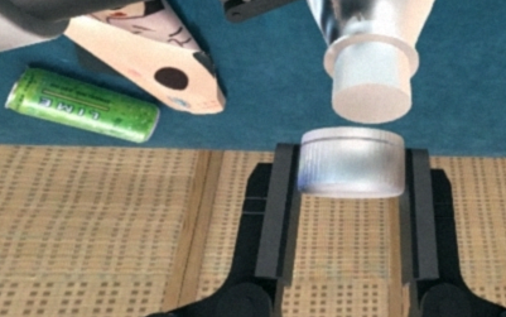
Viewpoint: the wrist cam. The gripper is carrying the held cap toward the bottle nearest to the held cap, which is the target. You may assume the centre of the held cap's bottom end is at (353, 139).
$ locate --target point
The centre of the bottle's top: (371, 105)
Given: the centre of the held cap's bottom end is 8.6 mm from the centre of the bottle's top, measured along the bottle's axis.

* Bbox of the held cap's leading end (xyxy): [302, 126, 404, 149]
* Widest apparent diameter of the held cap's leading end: 102 px
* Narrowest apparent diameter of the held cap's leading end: 23 px
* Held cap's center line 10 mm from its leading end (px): (352, 170)
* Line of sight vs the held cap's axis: 77°
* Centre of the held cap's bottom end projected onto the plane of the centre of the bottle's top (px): (354, 115)
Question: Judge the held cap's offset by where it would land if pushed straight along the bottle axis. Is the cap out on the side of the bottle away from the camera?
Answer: Yes
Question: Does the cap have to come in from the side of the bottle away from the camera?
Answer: Yes
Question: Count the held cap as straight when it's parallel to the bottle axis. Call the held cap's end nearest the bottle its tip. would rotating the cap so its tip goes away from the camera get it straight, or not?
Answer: yes
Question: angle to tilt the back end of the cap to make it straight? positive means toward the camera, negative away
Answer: +13°
